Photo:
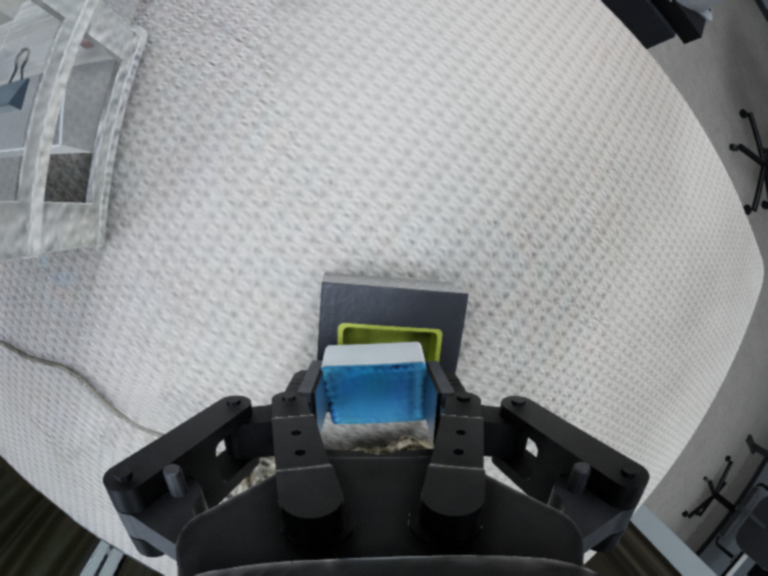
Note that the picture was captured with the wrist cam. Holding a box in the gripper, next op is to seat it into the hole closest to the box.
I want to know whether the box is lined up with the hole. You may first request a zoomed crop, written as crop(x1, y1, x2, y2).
crop(270, 250, 480, 460)
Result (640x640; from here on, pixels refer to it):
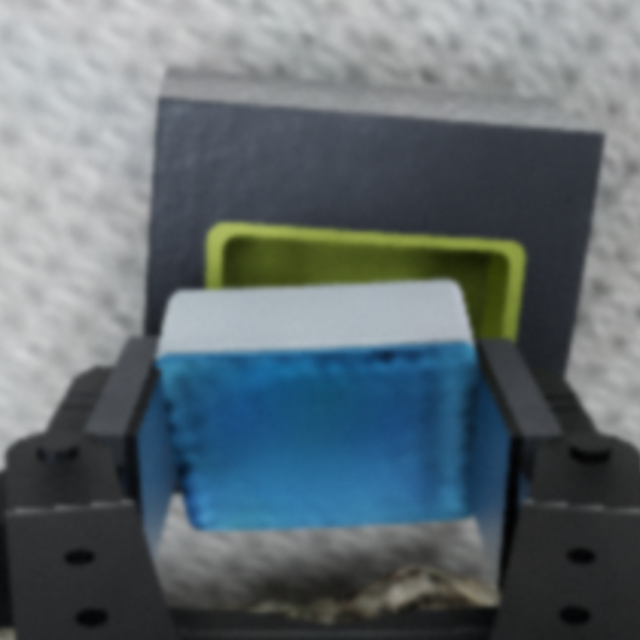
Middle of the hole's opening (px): (363, 345)
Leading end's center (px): (322, 370)
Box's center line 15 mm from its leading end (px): (323, 428)
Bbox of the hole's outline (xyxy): [210, 233, 517, 442]
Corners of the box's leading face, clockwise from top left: (169, 287), (466, 273), (462, 441), (192, 453)
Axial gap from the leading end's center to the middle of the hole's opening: 7.4 mm
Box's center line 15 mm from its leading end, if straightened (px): (333, 412)
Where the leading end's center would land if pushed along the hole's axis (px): (317, 351)

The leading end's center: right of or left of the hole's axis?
Left

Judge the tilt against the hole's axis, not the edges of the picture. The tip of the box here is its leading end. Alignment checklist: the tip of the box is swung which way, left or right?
right

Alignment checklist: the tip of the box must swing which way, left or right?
left

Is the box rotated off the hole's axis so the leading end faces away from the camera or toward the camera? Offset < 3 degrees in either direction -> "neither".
Toward

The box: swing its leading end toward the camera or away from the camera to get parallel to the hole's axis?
Away

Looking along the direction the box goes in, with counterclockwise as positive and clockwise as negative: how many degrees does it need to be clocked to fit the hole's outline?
-9°

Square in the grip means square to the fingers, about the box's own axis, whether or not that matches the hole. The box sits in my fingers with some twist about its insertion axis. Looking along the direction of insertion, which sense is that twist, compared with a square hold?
Counterclockwise

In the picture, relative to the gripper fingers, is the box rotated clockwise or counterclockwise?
It's rotated counterclockwise.
